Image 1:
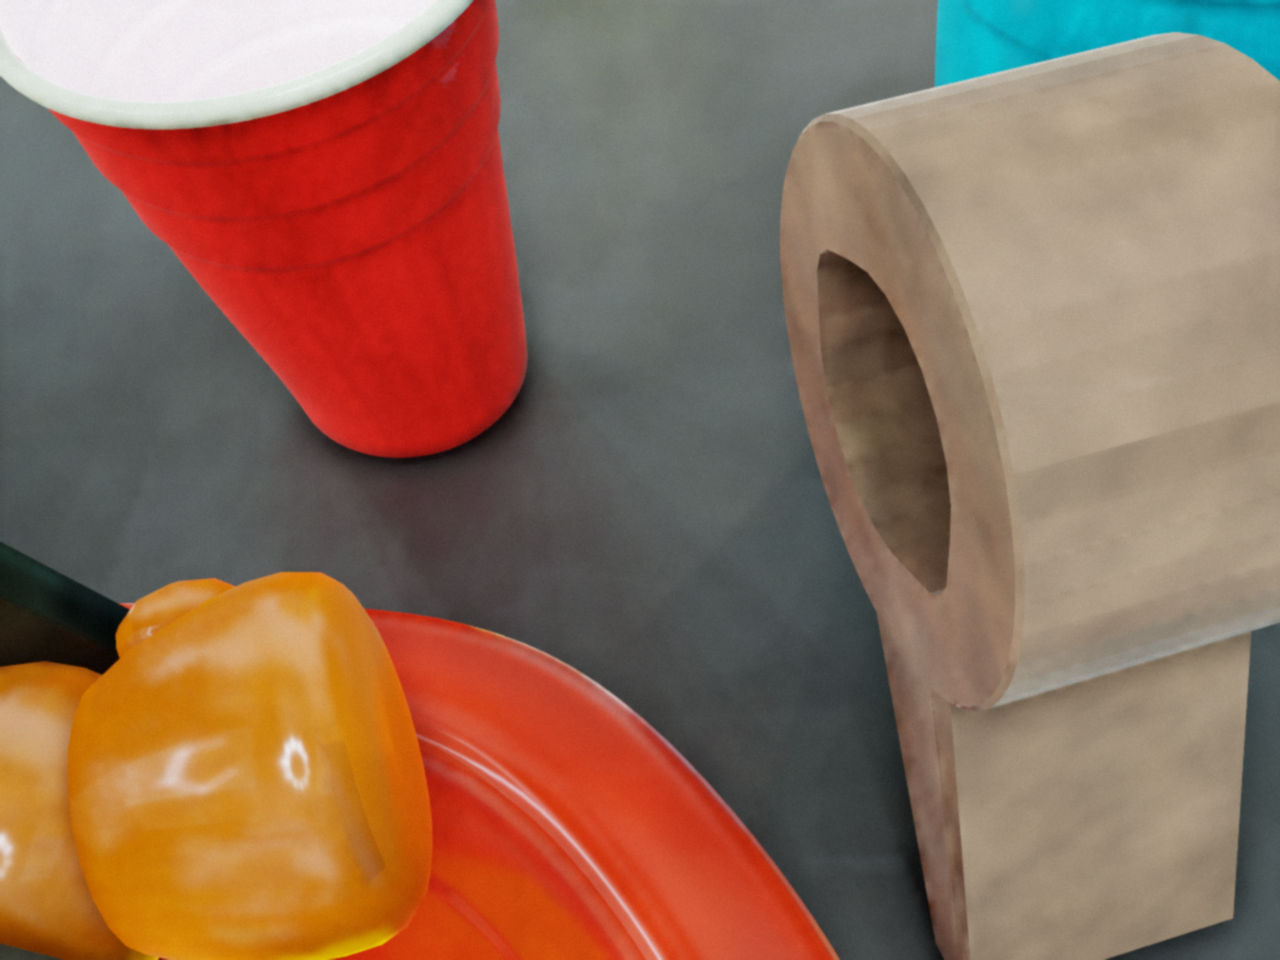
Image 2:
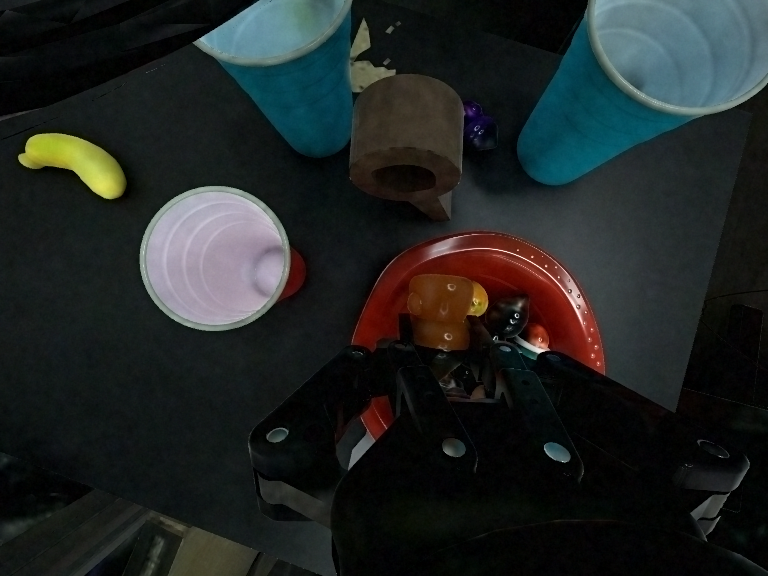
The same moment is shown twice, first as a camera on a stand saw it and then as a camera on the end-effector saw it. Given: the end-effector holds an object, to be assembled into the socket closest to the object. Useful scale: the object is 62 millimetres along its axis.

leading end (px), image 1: (399, 731)
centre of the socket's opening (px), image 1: (877, 419)
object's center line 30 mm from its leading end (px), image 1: (85, 826)
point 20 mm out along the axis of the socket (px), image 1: (708, 464)
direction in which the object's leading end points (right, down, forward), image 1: [0.96, -0.28, 0.07]
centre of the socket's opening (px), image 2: (404, 179)
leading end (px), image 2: (440, 275)
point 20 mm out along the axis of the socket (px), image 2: (402, 211)
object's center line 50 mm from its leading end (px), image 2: (435, 361)
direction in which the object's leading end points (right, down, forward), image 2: [0.06, -1.00, 0.03]
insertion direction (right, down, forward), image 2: [0.06, -1.00, 0.08]
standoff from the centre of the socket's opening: 58.0 mm
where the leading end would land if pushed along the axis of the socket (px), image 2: (445, 179)
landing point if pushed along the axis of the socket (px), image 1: (973, 569)
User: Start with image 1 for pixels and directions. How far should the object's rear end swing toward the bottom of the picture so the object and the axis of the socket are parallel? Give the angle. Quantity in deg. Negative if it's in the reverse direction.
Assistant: -1.2
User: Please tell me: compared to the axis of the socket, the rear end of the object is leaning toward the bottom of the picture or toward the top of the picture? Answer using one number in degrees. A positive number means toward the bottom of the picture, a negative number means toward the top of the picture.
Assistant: 1.2
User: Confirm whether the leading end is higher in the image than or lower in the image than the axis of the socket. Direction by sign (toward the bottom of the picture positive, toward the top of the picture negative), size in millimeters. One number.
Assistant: 17.9
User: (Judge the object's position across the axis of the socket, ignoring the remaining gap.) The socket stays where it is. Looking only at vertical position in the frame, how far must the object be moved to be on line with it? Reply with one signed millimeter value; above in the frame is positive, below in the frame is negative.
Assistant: +17.9 mm
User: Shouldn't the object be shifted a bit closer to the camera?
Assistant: No
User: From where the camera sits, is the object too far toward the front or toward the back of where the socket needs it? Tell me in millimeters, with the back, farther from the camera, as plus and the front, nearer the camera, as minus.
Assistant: -16.8 mm
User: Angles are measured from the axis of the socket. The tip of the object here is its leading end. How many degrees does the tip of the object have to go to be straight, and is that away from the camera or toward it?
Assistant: 2.2°, away from the camera
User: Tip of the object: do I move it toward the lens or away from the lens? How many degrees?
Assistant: Away from the lens, 2.2°
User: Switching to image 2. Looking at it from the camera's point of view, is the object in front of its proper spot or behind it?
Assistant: front
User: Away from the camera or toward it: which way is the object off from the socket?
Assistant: toward
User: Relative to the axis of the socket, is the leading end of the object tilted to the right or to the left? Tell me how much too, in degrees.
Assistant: right, 0.5°
